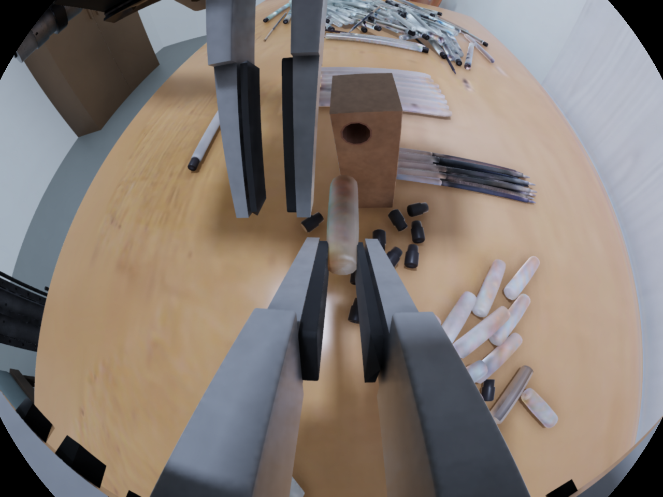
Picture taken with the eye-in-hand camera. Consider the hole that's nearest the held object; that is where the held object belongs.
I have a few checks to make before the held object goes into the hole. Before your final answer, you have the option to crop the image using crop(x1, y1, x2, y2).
crop(190, 120, 420, 350)
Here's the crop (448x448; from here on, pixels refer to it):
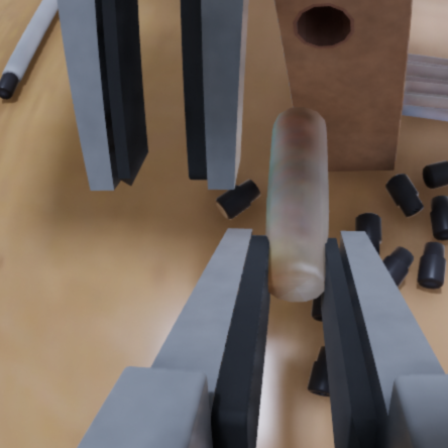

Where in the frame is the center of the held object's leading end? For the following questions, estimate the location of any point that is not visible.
(300, 123)

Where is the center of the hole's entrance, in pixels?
(323, 26)

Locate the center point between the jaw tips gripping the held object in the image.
(295, 269)

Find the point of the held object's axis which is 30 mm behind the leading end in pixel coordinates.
(296, 245)

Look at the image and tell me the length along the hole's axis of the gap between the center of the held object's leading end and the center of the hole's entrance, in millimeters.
25.7 mm

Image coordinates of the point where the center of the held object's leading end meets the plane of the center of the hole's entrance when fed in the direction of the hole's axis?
(301, 38)

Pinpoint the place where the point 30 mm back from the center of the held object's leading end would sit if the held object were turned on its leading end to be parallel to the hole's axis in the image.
(297, 263)

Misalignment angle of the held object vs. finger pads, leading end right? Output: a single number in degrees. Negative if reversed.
1

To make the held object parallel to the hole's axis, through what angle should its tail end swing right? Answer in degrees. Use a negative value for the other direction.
0

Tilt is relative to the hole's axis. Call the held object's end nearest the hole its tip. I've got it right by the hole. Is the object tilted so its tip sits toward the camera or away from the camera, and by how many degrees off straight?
Tip away from the camera, 12°

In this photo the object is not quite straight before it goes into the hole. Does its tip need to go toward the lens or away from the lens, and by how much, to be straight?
Toward the lens, 12°

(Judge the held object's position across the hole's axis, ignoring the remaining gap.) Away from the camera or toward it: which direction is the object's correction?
Toward the camera.

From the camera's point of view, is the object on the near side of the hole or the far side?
The far side.

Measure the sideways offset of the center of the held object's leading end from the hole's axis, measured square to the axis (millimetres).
6.3 mm
